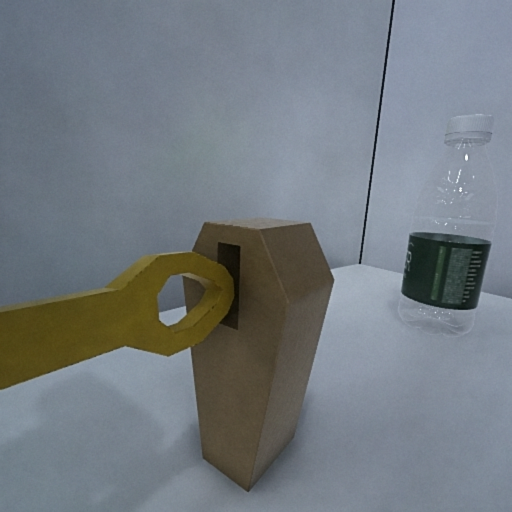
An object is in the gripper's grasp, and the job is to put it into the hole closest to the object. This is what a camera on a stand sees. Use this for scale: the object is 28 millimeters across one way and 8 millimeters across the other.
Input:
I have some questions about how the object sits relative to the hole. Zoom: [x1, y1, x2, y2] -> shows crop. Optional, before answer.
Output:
[30, 130, 300, 400]
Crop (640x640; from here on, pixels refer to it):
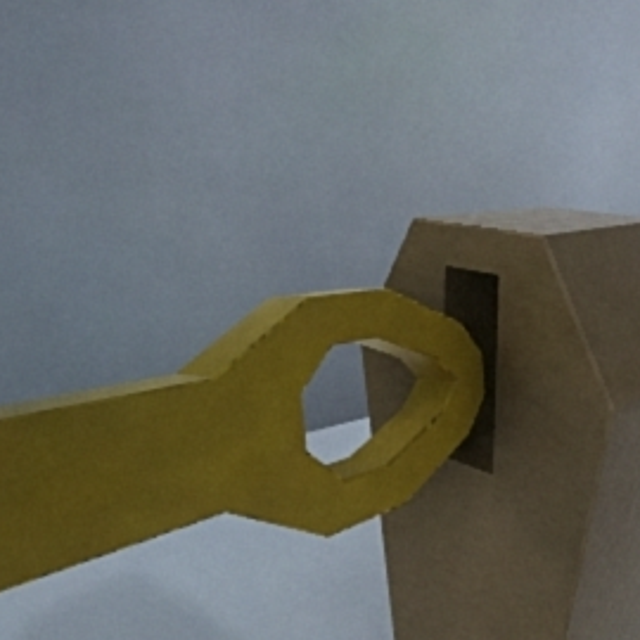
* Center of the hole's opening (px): (469, 370)
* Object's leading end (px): (464, 372)
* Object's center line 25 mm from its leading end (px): (325, 408)
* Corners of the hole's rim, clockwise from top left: (444, 265), (499, 274), (493, 475), (442, 455)
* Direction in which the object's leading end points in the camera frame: [0.60, -0.10, 0.80]
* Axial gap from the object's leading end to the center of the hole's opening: 0.8 mm
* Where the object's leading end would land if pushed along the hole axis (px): (467, 371)
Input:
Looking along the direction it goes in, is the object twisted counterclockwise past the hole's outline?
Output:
Yes.
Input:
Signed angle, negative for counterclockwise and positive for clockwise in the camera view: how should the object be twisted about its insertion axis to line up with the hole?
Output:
10°
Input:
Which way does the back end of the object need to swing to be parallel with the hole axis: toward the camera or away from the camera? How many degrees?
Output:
1 deg away
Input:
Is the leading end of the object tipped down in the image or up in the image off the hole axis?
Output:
Down
